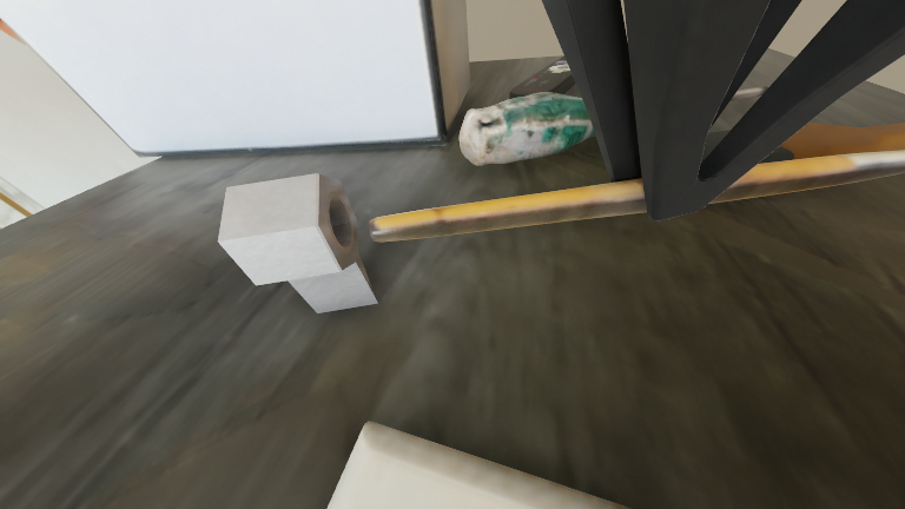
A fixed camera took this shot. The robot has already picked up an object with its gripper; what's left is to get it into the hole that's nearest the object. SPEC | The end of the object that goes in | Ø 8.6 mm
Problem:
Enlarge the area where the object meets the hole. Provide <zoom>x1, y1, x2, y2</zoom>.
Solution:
<zoom>270, 100, 480, 310</zoom>
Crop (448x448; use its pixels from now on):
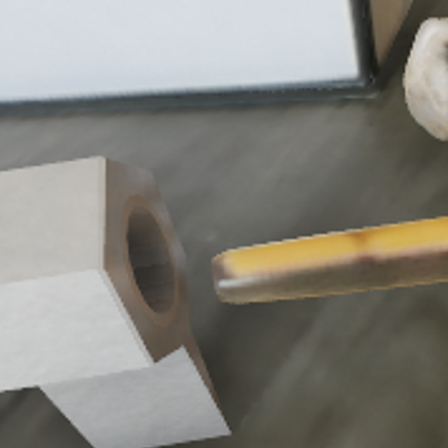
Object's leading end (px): [218, 278]
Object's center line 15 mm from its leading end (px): [323, 265]
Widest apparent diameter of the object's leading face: 52 px
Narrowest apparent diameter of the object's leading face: 12 px
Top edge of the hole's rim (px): [140, 205]
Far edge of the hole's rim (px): [171, 259]
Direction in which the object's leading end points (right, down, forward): [-0.99, 0.13, -0.05]

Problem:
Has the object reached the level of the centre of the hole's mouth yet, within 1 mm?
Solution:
No
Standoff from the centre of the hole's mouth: 6.5 mm
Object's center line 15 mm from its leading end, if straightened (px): [322, 262]
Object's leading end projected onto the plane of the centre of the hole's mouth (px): [173, 286]

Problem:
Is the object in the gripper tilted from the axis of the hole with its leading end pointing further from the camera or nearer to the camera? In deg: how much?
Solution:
1.1 deg nearer

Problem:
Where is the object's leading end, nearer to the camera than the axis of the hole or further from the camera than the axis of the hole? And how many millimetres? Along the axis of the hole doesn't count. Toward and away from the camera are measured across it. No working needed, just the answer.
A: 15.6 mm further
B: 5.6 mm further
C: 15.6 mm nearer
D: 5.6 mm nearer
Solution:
B

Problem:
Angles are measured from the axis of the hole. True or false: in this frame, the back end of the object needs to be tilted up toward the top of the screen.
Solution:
True
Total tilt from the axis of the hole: 2.0 deg
